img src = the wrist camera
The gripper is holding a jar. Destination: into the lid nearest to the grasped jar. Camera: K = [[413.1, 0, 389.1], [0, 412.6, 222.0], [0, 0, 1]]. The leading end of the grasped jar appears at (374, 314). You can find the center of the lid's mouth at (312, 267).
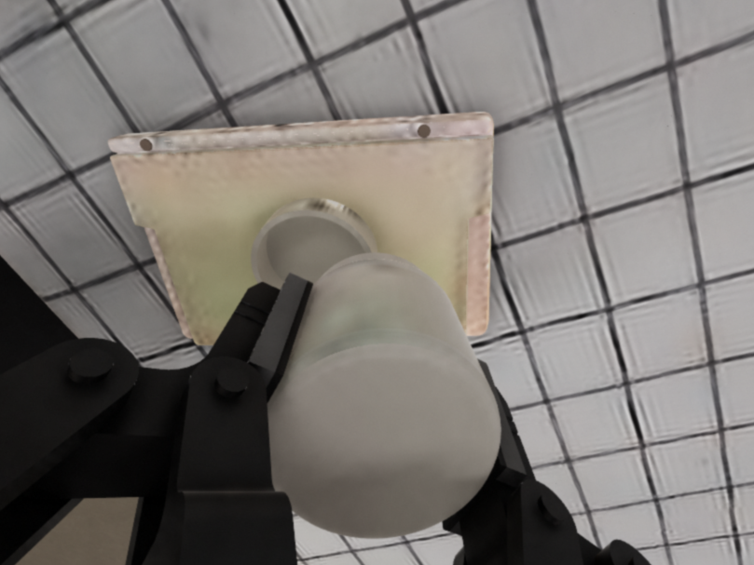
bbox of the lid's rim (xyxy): [256, 215, 368, 313]
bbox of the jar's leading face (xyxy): [307, 252, 439, 371]
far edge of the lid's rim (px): (301, 311)
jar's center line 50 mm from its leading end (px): (381, 435)
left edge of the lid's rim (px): (256, 252)
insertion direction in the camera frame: [0.06, -0.42, 0.91]
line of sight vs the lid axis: 34°
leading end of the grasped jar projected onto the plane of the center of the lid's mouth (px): (380, 272)
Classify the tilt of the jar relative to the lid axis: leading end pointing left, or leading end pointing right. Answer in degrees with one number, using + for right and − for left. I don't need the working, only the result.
-4
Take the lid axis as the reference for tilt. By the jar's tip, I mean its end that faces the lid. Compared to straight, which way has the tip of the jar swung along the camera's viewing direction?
Away from the camera
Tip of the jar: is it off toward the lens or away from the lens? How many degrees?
Away from the lens, 11°
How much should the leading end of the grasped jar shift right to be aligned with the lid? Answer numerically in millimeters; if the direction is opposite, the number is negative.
-24.6
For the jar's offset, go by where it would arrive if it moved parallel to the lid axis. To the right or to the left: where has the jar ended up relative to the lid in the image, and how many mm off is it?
To the right, 24.6 mm
